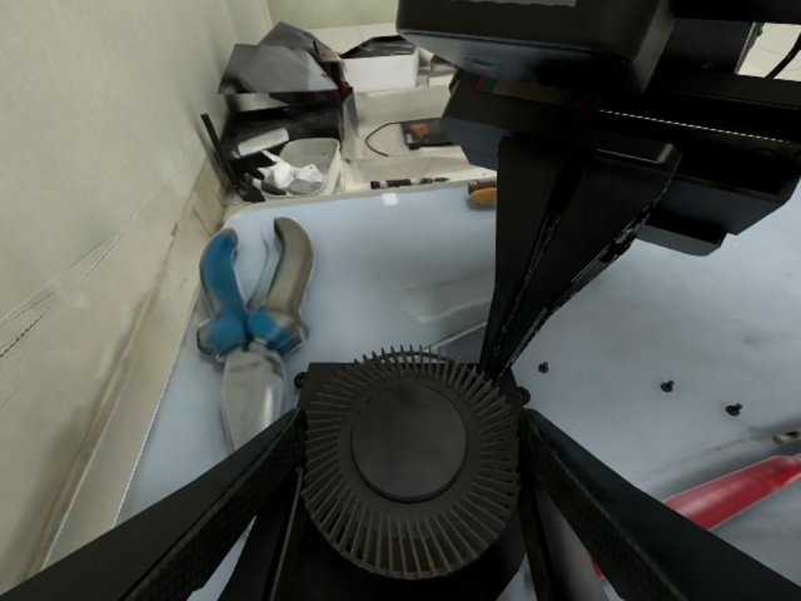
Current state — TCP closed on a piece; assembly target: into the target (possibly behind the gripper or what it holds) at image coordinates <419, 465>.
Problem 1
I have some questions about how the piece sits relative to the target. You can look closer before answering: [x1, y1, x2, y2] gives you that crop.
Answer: [180, 140, 620, 580]
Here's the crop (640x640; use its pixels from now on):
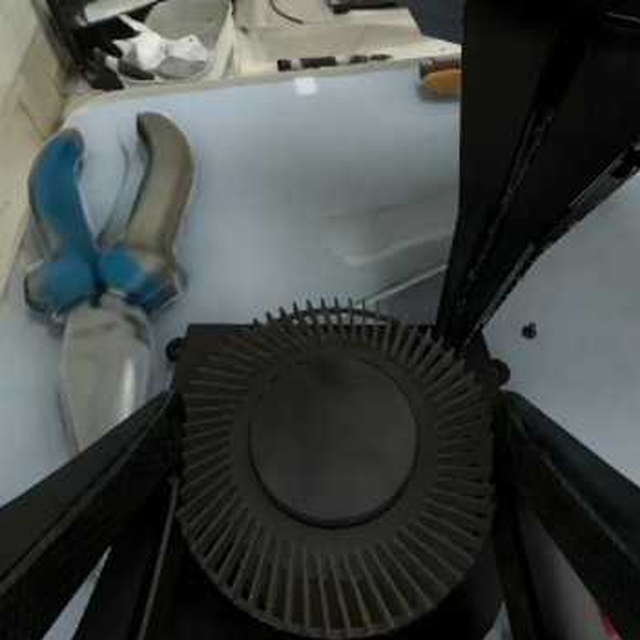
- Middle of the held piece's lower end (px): (333, 440)
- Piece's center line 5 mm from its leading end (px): (332, 429)
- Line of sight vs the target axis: 17°
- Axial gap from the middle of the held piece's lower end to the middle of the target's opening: 28.4 mm
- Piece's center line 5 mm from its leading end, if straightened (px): (332, 430)

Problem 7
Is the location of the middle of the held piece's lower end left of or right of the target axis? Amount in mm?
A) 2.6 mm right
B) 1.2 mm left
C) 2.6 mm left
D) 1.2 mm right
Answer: C

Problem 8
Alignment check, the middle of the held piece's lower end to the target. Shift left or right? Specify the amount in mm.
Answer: Right, 2.6 mm

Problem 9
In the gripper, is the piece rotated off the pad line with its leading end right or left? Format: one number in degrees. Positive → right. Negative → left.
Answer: 1

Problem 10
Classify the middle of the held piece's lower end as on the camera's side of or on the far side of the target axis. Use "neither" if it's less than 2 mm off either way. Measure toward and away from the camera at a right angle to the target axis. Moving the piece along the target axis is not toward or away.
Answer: Camera's side

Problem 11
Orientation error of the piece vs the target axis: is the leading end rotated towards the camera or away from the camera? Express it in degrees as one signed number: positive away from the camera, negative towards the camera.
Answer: -2
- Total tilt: 2°
